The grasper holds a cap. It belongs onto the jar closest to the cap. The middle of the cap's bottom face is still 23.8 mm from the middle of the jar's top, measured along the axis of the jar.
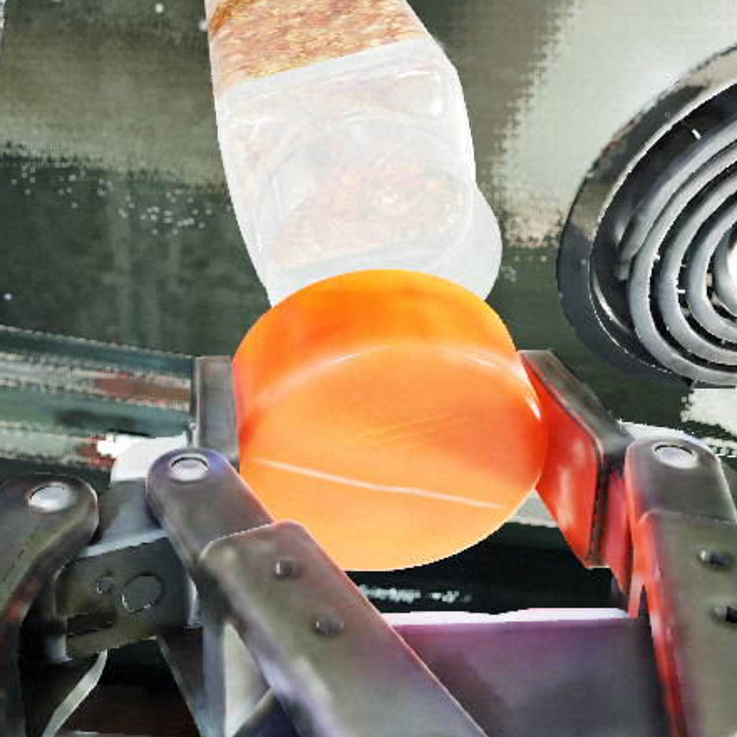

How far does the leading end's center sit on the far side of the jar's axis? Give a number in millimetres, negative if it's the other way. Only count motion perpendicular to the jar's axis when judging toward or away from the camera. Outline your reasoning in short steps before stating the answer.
Leading end at (369, 385), jar at (383, 269)
Gap along the axis ≈ 23.8 mm
Pushed straight on, it lands at (348, 309)
Its miss has a component of 27.7 px to the far side
Scale that way ≈ 3.68 px/mm
Offset = 27.7 / 3.68 = 7.5 mm
So: +7.5
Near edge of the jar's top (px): (354, 171)
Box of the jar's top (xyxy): [266, 165, 502, 359]
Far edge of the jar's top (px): (409, 354)
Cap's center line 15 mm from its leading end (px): (383, 442)
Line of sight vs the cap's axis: 43°
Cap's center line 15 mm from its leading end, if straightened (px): (385, 443)
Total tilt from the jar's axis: 2°
